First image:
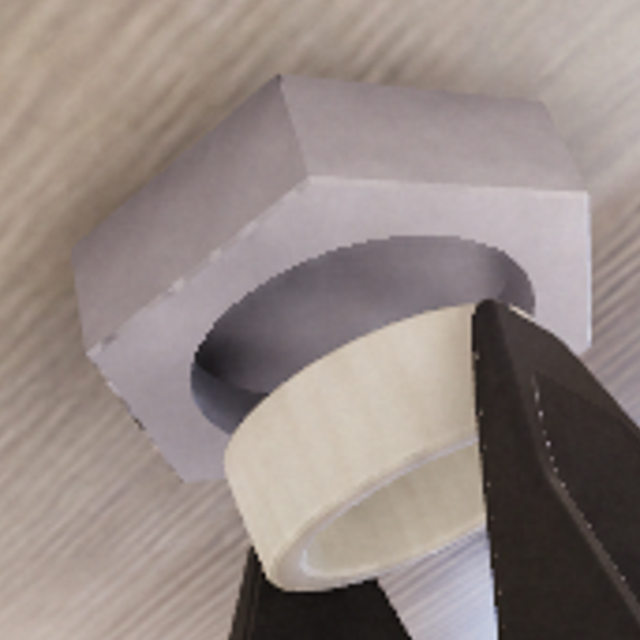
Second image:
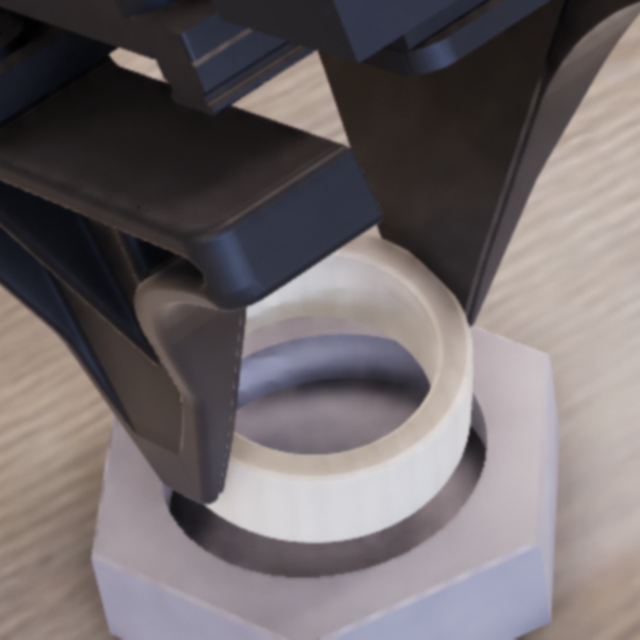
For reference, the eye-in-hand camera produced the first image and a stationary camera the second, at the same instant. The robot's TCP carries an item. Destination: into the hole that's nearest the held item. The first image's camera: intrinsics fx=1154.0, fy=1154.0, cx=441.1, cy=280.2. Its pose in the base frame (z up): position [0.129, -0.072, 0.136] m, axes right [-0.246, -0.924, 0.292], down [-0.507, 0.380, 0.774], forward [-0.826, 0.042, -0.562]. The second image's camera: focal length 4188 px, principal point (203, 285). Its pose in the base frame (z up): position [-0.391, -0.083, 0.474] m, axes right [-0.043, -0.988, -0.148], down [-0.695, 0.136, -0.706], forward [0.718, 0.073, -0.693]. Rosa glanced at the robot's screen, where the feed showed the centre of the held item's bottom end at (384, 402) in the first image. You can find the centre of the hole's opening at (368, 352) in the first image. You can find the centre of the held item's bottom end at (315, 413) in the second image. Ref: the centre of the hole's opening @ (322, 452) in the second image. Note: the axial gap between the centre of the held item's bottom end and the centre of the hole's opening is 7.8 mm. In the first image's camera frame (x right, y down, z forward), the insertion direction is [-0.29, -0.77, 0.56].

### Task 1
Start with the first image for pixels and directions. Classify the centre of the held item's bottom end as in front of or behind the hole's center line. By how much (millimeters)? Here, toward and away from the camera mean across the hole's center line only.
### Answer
0.0 mm

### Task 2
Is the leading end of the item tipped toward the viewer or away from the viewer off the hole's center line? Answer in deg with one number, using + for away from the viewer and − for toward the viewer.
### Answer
-8

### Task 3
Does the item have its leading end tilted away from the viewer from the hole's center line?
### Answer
no

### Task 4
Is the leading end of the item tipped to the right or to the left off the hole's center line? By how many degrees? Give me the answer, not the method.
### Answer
8 deg left

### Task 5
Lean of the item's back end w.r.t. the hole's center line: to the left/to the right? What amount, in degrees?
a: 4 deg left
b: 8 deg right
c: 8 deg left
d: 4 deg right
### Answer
b
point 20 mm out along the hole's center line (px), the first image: (411, 488)
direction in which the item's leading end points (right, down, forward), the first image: [-0.43, -0.80, 0.42]
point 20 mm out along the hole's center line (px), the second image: (303, 351)
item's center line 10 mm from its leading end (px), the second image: (315, 370)
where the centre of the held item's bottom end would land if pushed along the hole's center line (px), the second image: (322, 452)
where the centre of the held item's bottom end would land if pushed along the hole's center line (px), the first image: (368, 352)
